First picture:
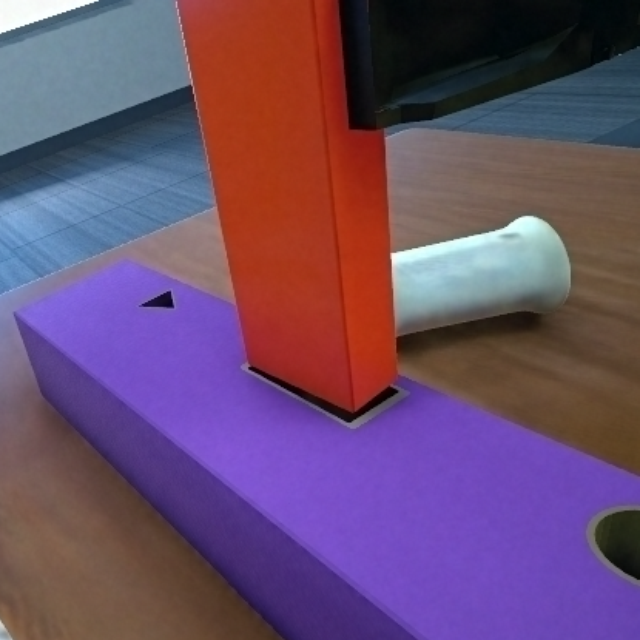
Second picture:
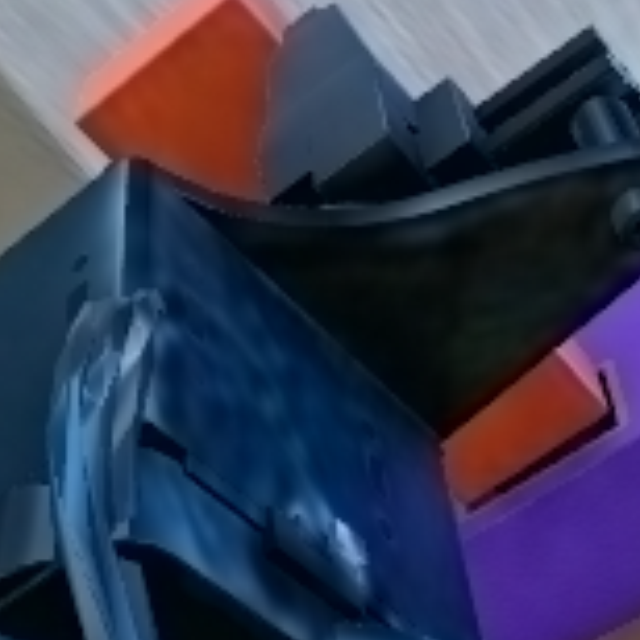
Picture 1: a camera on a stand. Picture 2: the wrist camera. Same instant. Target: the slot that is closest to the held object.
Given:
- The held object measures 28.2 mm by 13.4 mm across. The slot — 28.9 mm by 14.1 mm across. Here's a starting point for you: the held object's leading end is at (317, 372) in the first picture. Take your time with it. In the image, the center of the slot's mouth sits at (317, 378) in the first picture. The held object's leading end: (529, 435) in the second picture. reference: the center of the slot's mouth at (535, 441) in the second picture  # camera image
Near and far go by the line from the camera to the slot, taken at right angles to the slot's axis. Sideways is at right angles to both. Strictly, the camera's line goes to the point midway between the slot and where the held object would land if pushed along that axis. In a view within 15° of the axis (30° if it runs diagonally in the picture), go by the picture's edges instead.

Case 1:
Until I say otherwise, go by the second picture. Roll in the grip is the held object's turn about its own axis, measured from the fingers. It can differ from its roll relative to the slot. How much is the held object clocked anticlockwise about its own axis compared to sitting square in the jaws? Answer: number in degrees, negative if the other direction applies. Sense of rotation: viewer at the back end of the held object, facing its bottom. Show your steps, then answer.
Across its bottom, its midline runs from (458, 481) to (602, 387)
Square in the fingers, that would run from (458, 480) to (602, 388)
So it's rolled about 1° anticlockwise
Final answer: 1

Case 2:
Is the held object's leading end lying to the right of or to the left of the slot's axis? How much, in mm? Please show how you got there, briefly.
Bottom at (529, 435), slot at (535, 441)
Gap along the axis ≈ 1.8 mm
Pushed straight in, it lands at (535, 441)
Its miss has a component of 0.5 px to the left
Scale that way ≈ 6.29 px/mm
Offset = 0.5 / 6.29 = 0.1 mm
Final answer: 0.1 mm left

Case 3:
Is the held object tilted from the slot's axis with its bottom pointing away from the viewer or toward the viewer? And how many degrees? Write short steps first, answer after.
If it were straight, the held object would be seen about 52° from end-on
It's seen about 55° from end-on
Its back end leans 55 - 52 = 3° away from the viewer, so its bottom points toward the viewer
Final answer: 3° toward

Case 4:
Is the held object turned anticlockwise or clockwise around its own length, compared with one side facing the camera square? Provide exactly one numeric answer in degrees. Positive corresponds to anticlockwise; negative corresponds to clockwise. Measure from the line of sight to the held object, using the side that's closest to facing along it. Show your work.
Across its bottom, its midline runs from (458, 481) to (602, 387)
Square to the camera, that would run from (465, 496) to (593, 373)
So it's rolled about 18° clockwise
Final answer: -18
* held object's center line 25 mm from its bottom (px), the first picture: (304, 271)
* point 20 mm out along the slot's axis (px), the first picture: (310, 298)
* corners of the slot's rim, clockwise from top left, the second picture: (458, 455), (603, 367), (619, 425), (467, 515)
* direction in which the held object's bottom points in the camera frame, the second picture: [0.61, 0.64, 0.47]
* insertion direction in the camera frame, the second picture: [0.60, 0.62, 0.51]
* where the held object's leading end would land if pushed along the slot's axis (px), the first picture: (318, 378)

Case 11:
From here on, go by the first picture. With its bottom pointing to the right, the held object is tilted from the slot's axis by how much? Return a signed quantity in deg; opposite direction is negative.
2

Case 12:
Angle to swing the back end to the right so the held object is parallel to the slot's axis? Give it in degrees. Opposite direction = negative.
2
